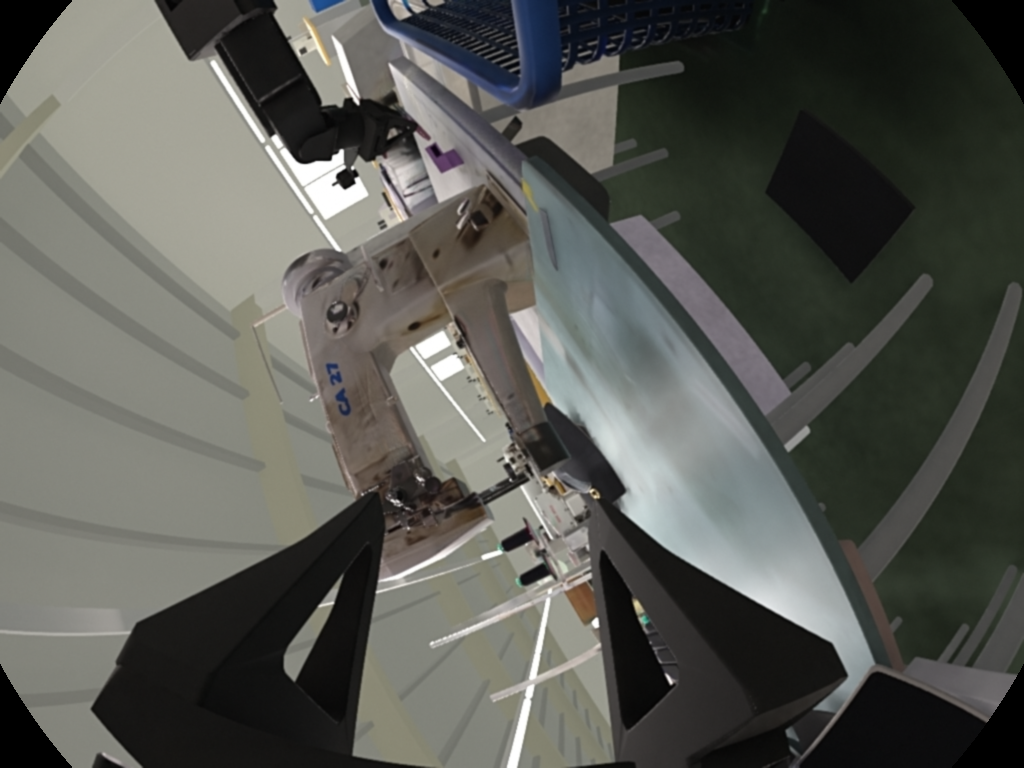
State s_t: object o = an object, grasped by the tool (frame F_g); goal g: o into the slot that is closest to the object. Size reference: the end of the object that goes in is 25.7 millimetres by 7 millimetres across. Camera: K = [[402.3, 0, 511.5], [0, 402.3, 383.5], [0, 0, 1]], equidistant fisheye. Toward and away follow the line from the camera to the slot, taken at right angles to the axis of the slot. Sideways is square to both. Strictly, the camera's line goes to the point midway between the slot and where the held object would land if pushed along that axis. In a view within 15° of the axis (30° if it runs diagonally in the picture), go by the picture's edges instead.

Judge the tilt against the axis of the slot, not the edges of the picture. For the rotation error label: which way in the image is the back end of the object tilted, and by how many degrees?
Left, 7°
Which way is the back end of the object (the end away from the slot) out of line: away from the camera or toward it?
Toward it
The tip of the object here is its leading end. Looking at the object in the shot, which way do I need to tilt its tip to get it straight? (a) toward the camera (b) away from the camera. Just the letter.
a
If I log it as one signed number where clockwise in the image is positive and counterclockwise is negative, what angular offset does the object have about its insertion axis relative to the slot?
-18°
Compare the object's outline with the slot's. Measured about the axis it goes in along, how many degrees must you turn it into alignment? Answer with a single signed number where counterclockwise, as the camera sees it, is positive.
-18 degrees
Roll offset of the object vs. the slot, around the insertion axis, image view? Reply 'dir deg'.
ccw 18
